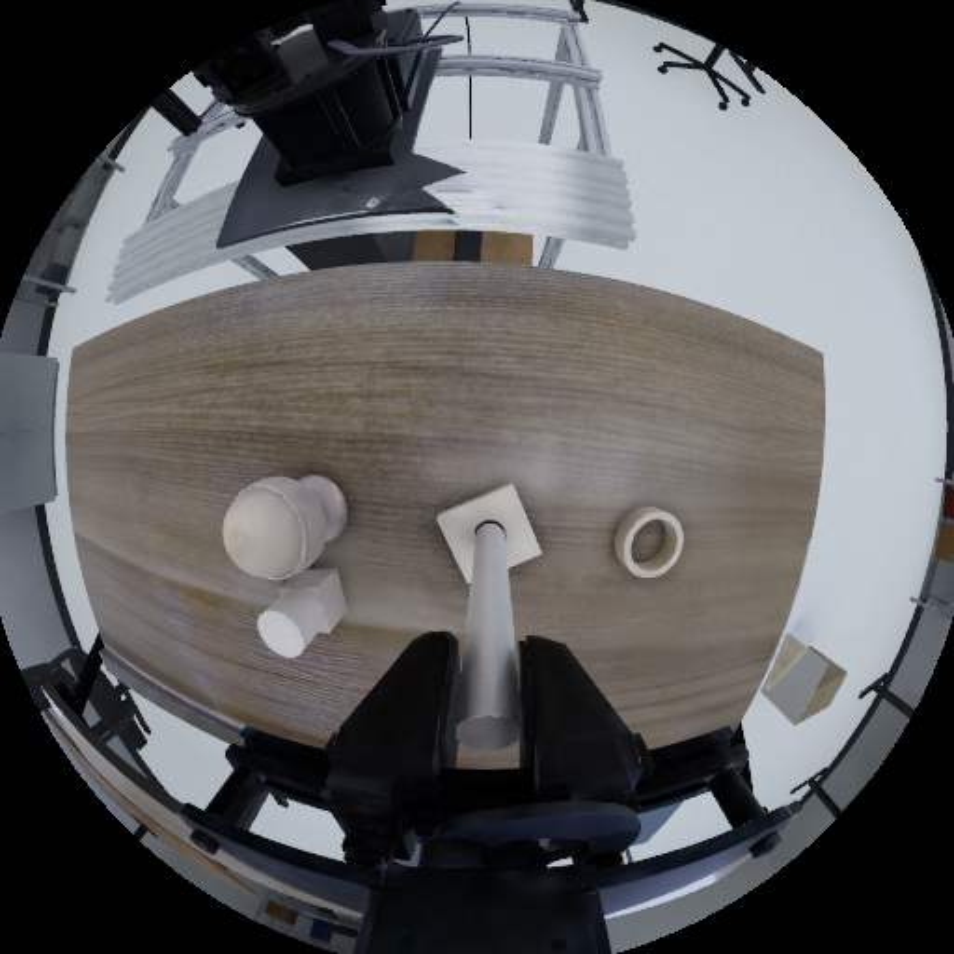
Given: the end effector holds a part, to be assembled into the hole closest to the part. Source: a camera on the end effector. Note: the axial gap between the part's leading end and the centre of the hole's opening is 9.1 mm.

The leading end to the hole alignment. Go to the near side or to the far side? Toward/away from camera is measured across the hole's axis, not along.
far side
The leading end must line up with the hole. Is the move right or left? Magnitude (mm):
left, 0.2 mm
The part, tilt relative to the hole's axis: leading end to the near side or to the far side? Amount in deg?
near side, 5.1°
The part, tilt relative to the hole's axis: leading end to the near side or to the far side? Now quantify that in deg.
near side, 5.1°
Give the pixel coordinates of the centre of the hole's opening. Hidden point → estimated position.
(489, 535)
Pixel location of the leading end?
(490, 536)
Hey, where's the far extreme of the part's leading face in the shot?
(491, 549)
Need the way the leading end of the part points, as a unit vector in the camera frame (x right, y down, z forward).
[0.02, -0.21, 0.98]
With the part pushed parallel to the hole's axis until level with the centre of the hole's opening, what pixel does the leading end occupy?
(489, 531)
